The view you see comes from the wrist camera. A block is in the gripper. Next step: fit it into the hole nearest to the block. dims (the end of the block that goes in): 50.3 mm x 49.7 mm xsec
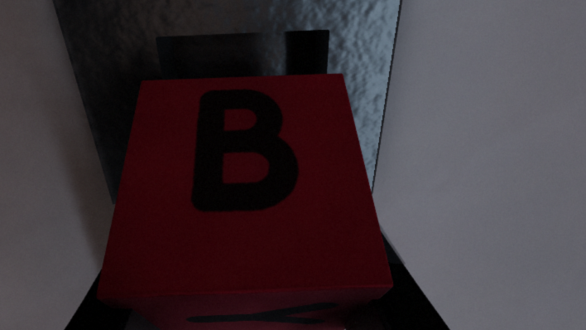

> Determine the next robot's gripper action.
Swing the block's tail end 24° toward the camera, pivoting on its leading end. Shift the block 2.5 mm toward the camera. Then slide it straight in.
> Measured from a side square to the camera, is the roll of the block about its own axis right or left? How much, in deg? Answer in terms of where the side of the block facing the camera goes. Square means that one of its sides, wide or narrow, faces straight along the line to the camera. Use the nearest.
left, 1°
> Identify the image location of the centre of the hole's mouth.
[246, 111]
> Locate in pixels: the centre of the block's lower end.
[246, 135]
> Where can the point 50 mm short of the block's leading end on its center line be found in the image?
[250, 315]
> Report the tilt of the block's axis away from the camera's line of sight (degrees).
53°
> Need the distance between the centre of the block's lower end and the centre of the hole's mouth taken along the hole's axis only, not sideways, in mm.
11.5 mm
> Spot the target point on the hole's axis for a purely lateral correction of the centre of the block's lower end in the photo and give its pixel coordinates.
[246, 127]
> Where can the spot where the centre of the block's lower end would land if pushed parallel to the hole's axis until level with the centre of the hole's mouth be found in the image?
[246, 118]
